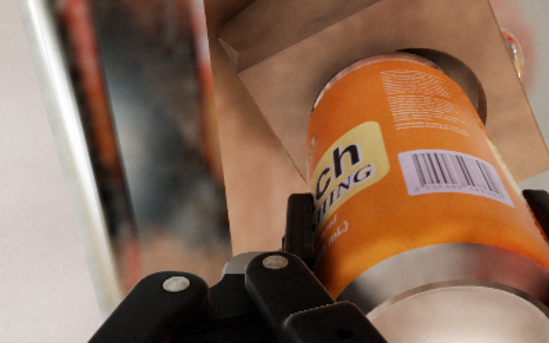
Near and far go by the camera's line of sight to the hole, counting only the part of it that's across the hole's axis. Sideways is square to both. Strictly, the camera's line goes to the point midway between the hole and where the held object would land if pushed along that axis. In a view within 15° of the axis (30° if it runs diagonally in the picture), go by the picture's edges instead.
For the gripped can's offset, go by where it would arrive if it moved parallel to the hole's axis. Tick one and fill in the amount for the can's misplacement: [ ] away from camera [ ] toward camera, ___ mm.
Toward camera, 6 mm
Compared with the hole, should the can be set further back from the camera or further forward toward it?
Further back
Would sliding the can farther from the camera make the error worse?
No
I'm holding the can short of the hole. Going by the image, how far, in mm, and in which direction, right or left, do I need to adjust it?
7 mm, right
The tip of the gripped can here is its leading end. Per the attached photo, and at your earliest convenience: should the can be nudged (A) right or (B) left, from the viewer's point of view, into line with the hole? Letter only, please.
A
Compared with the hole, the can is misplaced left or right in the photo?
Left
